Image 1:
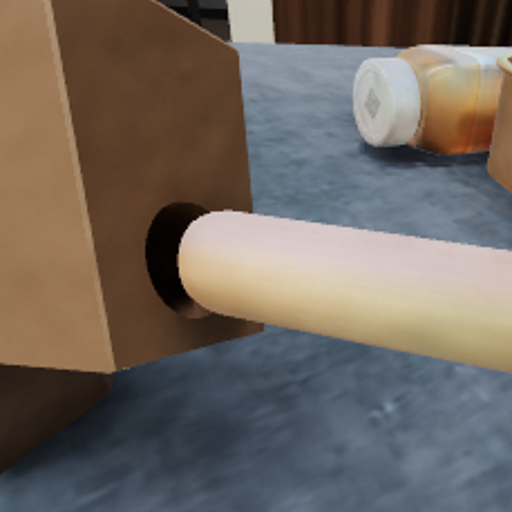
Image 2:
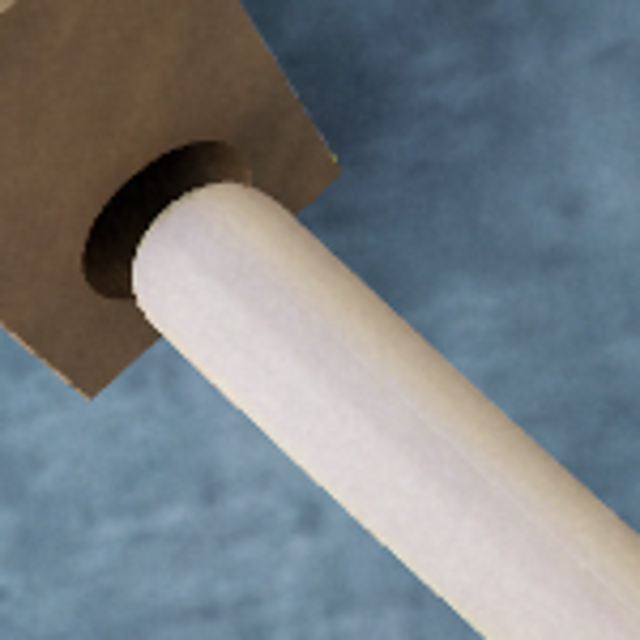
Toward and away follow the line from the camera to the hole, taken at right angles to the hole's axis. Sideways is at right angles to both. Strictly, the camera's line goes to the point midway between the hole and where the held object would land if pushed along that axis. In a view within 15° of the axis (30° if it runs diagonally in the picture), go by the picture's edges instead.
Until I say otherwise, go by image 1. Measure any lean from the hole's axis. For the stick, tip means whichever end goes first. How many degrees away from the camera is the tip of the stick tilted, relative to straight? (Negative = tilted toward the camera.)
-2°
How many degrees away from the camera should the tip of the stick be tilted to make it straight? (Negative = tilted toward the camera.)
2°
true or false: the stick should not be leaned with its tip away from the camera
false
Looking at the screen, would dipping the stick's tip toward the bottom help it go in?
Yes
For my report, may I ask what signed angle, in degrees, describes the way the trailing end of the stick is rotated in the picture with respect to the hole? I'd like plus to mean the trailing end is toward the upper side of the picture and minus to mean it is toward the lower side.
-8°
